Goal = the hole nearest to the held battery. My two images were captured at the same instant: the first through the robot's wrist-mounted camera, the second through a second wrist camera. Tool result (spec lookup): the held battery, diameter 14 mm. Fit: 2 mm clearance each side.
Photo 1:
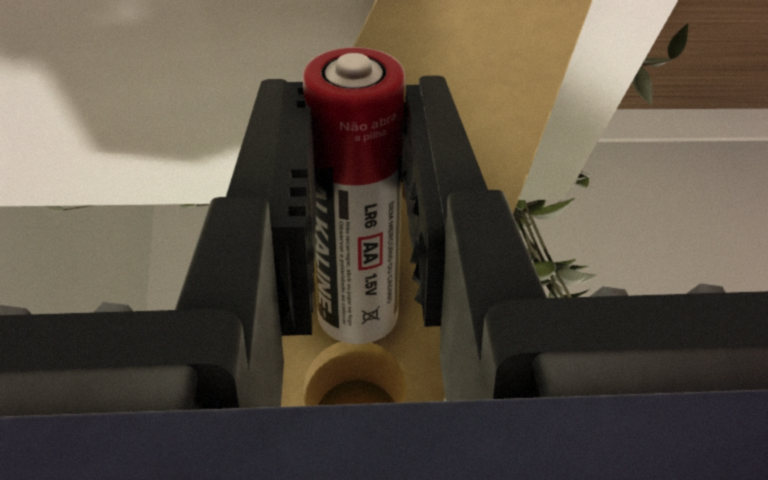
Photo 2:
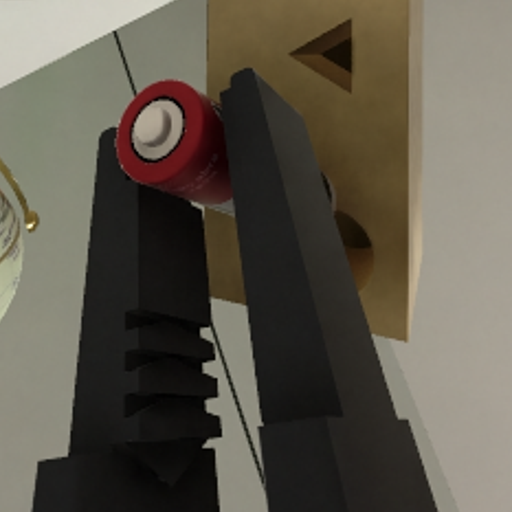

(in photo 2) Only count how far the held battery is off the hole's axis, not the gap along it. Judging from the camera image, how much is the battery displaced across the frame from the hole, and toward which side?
3.6 mm toward the left
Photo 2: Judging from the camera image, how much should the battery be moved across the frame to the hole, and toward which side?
3.6 mm toward the right
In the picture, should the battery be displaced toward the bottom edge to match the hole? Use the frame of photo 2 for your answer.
Yes
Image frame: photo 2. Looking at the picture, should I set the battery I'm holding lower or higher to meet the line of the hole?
lower
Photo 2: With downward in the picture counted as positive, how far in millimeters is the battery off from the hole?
-11.1 mm
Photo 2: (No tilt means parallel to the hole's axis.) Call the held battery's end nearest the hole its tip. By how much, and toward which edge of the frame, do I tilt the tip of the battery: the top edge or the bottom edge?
23° toward the top edge
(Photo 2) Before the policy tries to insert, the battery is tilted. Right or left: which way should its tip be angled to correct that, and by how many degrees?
Left, 9 degrees
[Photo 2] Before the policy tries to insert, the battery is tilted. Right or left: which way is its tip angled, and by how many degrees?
Right, 9 degrees
